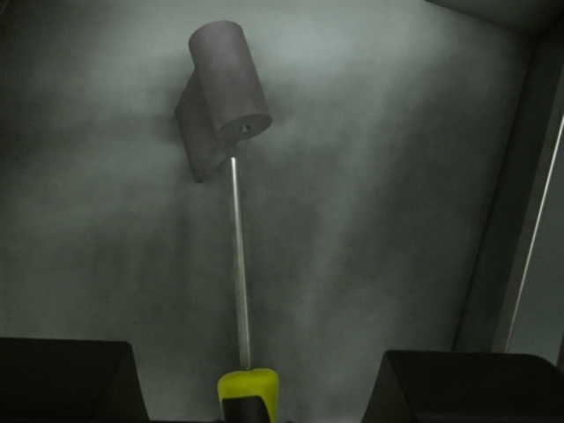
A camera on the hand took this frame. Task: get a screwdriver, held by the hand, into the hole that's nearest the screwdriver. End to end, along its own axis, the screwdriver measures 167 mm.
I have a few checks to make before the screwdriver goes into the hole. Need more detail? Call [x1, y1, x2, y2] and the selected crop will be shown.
[170, 110, 300, 240]
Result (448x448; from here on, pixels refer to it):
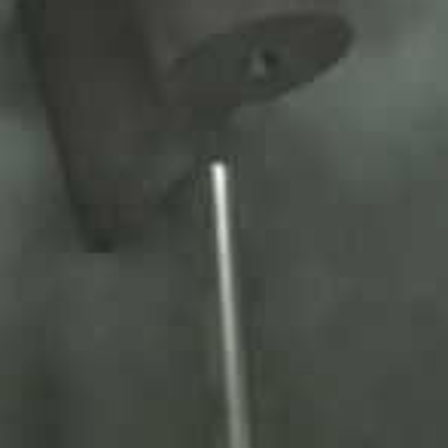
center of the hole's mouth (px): [258, 63]
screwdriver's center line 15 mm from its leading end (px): [226, 292]
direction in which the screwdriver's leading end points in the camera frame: [-0.10, -0.96, 0.28]
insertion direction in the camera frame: [-0.30, -0.93, 0.21]
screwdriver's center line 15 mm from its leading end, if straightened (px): [254, 289]
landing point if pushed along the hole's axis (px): [198, 109]
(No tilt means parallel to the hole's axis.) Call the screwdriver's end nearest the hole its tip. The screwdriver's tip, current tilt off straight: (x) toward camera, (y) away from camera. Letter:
y
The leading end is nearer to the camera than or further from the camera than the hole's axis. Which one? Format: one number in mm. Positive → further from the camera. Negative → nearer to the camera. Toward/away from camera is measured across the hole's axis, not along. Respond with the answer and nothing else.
7.5
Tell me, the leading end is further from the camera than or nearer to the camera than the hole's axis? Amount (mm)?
7.5 mm further
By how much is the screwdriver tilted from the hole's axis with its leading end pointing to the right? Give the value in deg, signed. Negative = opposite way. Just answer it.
12
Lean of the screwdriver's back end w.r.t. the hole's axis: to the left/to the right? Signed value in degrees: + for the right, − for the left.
-12
